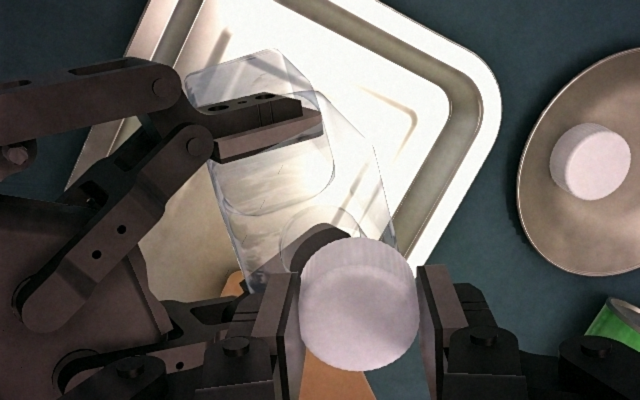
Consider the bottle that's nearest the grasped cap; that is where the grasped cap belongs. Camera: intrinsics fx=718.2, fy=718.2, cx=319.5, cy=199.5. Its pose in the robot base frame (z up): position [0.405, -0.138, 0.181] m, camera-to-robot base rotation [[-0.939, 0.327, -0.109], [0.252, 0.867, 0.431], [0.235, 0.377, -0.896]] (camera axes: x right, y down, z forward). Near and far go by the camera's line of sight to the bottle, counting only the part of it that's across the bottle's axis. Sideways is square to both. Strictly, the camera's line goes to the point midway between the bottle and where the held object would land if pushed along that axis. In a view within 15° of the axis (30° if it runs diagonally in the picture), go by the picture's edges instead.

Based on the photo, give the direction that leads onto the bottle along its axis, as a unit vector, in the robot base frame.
[0.00, 0.00, -1.00]
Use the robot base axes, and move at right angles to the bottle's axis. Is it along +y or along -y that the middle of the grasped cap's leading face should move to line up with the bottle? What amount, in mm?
-y, 1.0 mm
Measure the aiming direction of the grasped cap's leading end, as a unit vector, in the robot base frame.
[-0.26, 0.07, -0.96]
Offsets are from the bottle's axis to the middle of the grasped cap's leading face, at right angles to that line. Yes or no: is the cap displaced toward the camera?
No
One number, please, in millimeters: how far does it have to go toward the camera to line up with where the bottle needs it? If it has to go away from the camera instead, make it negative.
+1.6 mm
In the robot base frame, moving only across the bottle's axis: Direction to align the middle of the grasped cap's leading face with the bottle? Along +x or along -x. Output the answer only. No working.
+x
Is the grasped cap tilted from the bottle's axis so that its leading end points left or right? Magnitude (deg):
Right, 14.0°
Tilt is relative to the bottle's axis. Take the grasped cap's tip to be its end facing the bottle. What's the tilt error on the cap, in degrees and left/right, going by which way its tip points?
14.0° right
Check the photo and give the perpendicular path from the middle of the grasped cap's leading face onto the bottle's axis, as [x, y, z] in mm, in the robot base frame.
[3.0, -1.0, 0.0]
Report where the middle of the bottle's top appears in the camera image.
[319, 243]
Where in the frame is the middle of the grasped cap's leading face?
[357, 288]
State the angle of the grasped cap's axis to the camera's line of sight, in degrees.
30.0°
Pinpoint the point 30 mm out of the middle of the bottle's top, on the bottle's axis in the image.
[348, 295]
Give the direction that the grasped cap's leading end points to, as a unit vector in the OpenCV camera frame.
[0.04, -0.39, 0.92]
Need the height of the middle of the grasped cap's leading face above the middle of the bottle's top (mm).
27.0 mm
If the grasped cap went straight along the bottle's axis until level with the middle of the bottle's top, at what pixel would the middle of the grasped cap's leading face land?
[330, 242]
